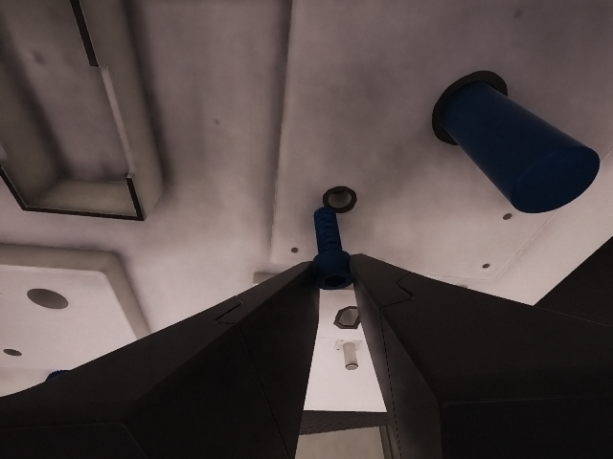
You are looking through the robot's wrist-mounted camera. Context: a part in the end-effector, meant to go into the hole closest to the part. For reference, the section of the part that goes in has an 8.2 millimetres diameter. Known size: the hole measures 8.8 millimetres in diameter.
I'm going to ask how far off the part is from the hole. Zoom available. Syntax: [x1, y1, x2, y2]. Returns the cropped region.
[260, 180, 400, 320]
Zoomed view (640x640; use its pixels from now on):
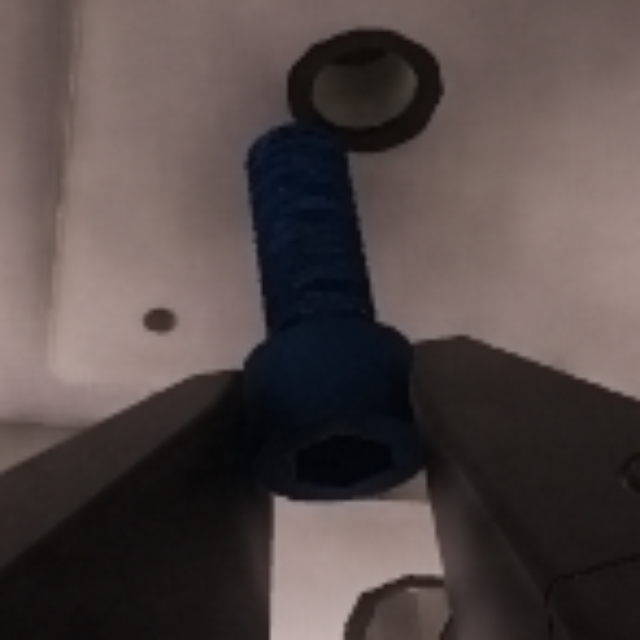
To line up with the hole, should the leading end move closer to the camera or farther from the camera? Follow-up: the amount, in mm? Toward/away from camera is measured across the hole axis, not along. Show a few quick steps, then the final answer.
Leading end at [295, 157], hole at [364, 92]
Gap along the axis ≈ 4.3 mm
Pushed straight in, it lands at [292, 125]
Its miss has a component of 21.2 px farther from the camera
Scale that way ≈ 9.55 px/mm
Offset = 21.2 / 9.55 = 2.2 mm
=> 2.2 mm closer
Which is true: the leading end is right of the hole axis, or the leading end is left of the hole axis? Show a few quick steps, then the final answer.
Leading end at [295, 157], hole at [364, 92]
Gap along the axis ≈ 4.3 mm
Pushed straight in, it lands at [292, 125]
Its miss has a component of 76.3 px left
Scale that way ≈ 12.03 px/mm
Offset = 76.3 / 12.03 = 6.3 mm
=> Left
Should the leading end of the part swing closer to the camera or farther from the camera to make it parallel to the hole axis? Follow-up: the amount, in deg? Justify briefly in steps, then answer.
If it were straight, the part would be seen about 39° from end-on
It's seen about 50° from end-on
Its rear end leans 50 - 39 = 11° farther from the camera, so its leading end points closer to the camera
=> 11° farther
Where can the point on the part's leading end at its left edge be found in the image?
[245, 165]
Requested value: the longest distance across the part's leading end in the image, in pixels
103
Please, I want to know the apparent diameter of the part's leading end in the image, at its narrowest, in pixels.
66
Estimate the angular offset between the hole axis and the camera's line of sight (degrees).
37
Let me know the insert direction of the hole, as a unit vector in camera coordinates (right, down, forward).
[-0.02, -0.67, 0.74]
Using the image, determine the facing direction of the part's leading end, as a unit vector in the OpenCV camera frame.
[-0.08, -0.79, 0.61]
